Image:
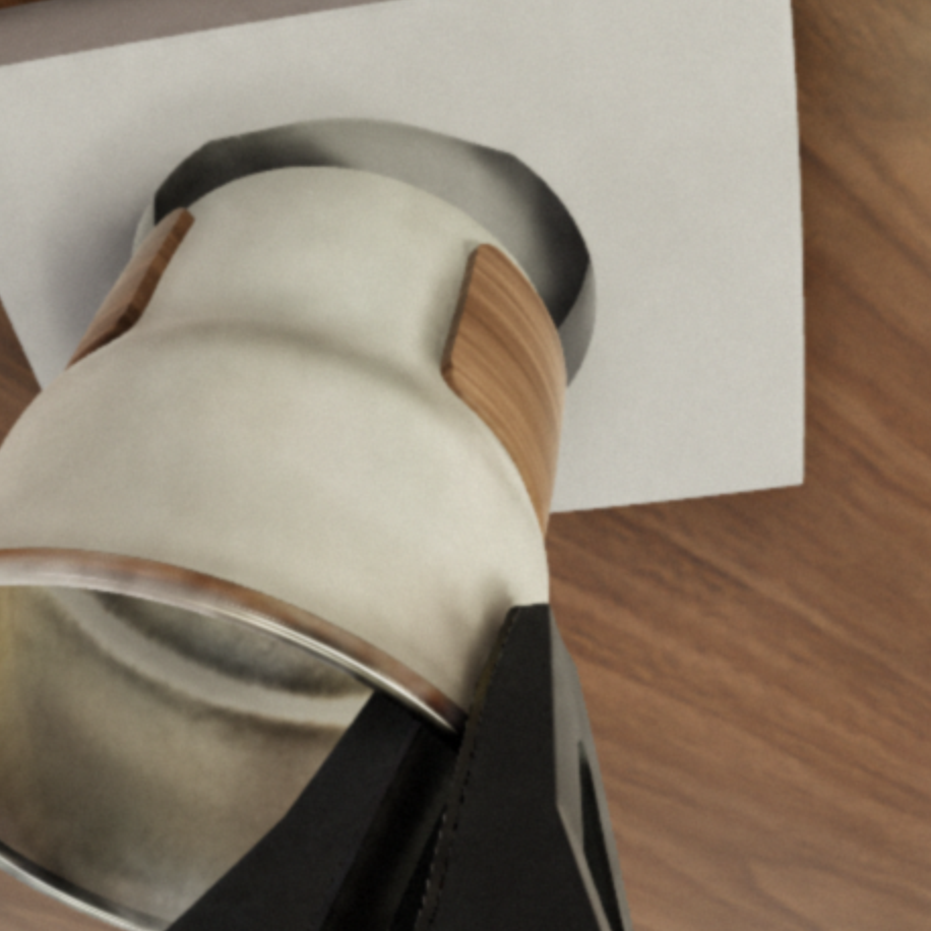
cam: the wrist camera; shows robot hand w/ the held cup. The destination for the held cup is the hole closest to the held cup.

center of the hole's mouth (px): (360, 307)
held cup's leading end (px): (344, 344)
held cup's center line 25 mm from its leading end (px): (304, 454)
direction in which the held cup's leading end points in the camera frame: [0.24, -0.52, 0.82]
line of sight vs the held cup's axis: 41°
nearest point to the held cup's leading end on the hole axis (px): (358, 323)
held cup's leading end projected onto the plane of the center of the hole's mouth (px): (346, 328)

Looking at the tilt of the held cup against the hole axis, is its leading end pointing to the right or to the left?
right

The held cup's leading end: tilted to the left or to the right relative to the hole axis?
right

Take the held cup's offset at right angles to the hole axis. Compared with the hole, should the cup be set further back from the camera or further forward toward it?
Further forward

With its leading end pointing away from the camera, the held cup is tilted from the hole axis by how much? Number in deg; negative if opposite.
1
